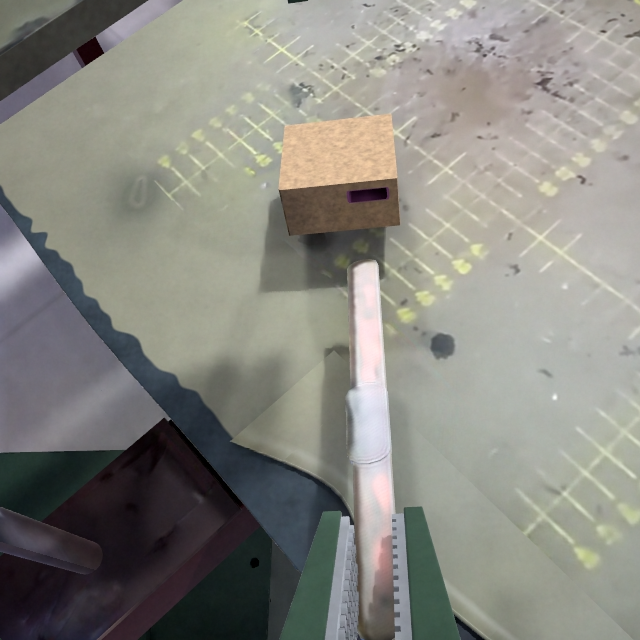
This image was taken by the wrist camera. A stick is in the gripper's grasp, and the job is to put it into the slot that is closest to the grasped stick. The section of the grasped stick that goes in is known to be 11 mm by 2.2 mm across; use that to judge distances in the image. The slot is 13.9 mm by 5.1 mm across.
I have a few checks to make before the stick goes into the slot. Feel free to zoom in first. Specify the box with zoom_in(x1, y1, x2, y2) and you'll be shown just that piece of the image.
zoom_in(210, 110, 460, 360)
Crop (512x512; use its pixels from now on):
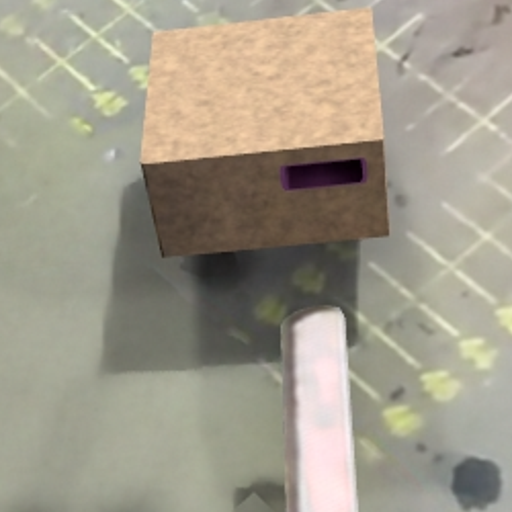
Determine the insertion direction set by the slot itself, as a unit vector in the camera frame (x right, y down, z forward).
[0.02, -0.74, 0.67]
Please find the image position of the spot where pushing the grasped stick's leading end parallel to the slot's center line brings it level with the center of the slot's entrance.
(308, 216)
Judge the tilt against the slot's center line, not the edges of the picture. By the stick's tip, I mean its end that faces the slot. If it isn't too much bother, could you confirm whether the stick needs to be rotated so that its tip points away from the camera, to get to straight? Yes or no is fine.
Yes
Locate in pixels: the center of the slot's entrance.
(323, 174)
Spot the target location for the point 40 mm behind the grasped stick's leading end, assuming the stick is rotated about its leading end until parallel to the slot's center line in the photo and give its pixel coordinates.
(317, 489)
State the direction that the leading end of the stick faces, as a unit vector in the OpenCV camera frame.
[0.01, -0.77, 0.63]
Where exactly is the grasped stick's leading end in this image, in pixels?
(312, 310)
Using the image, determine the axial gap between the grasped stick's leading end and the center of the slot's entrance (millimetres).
25.1 mm
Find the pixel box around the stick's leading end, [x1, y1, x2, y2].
[285, 301, 339, 318]
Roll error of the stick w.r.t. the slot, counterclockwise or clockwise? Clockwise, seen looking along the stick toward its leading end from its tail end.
counterclockwise
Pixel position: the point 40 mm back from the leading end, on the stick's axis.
(321, 496)
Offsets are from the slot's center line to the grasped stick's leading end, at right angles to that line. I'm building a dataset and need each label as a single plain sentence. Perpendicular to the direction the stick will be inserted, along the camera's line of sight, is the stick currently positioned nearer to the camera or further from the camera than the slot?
It is positioned further from the camera.
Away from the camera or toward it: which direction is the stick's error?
Away from the camera.
